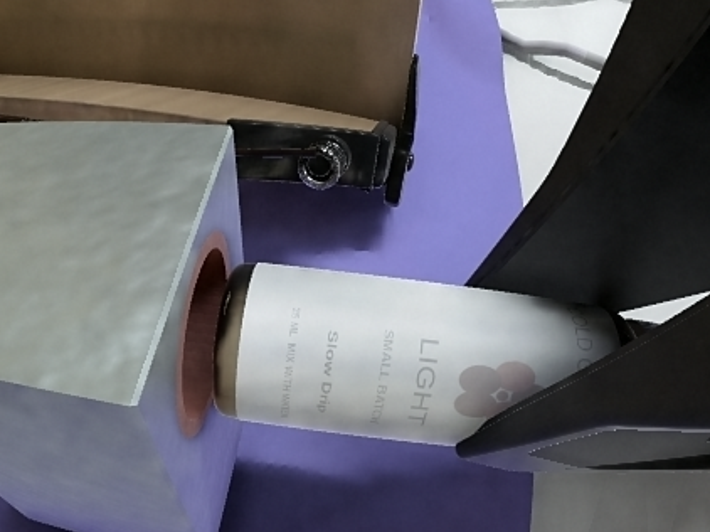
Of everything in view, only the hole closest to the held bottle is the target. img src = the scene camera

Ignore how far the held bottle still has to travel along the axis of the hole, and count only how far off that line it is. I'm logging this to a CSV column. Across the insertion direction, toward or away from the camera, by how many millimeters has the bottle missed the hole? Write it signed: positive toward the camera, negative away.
-5.3

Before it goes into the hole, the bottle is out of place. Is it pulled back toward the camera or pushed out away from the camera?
Pushed out
